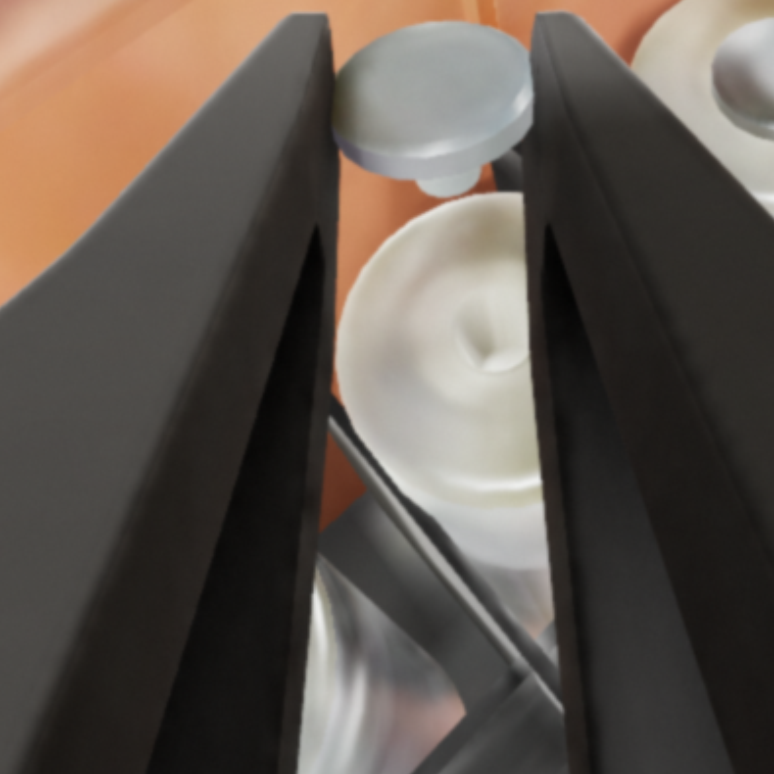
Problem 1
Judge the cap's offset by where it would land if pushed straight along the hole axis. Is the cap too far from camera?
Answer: Yes

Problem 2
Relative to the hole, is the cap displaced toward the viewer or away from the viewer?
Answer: Away from the viewer

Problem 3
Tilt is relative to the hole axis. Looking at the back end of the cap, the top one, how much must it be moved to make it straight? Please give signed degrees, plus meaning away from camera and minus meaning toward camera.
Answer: -13.4°
